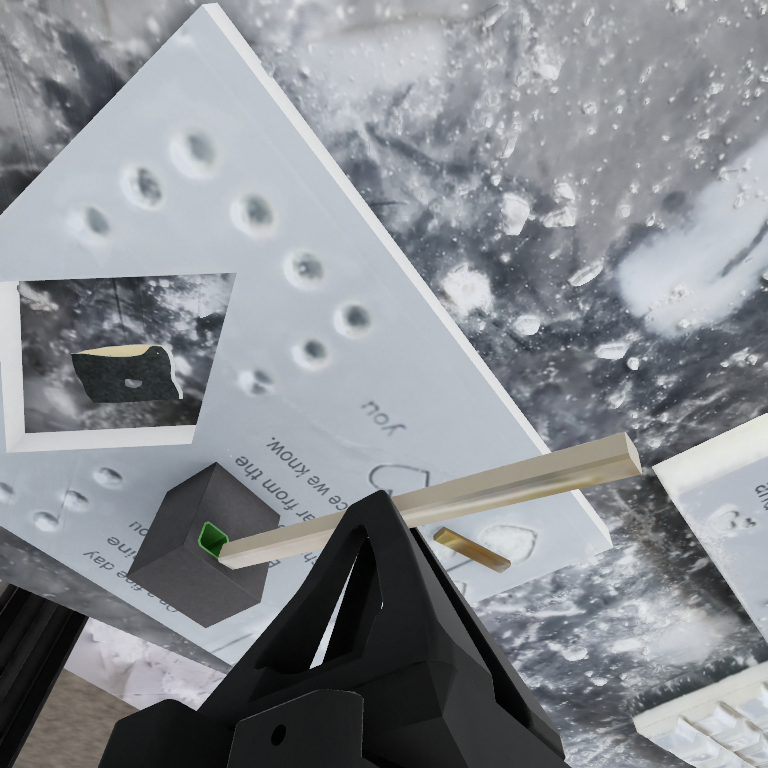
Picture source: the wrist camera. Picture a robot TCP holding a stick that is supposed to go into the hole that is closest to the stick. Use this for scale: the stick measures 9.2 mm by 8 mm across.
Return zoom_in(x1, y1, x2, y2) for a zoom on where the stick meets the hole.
zoom_in(170, 510, 310, 650)
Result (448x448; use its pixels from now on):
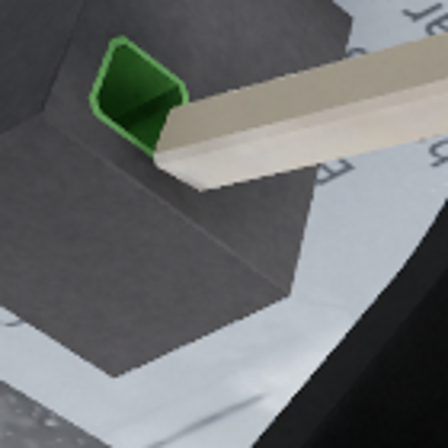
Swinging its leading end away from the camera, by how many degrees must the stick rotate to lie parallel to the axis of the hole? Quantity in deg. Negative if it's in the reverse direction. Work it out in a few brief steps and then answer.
Leading end at [189, 148]
30 mm back along its center line: [352, 106]
If it were straight, that would be at [368, 54]
The difference has a component of 31.4 px towards the camera
At about 5.27 px/mm, that's 31.4 / 5.27 = 6.0 mm
Its back end leans asin(6.0 / 30) = 12° that way, so its leading end points away from the camera
So: -12
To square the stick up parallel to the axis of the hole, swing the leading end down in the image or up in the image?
Down
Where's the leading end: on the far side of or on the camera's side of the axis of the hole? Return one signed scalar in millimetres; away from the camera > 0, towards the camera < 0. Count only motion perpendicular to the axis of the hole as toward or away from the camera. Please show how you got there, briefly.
Leading end at [189, 148], hole at [140, 98]
Gap along the axis ≈ 4.2 mm
Pushed straight in, it lands at [165, 160]
Its miss has a component of 3.8 px towards the camera
Scale that way ≈ 5.79 px/mm
Offset = 3.8 / 5.79 = 0.7 mm
So: -0.7
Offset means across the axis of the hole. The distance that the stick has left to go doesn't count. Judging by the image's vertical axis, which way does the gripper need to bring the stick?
Up
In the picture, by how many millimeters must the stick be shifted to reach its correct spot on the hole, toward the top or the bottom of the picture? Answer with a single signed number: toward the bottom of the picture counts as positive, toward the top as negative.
-8.4 mm
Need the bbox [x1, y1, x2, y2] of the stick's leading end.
[150, 101, 227, 194]
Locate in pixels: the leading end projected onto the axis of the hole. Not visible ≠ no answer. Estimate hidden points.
[164, 85]
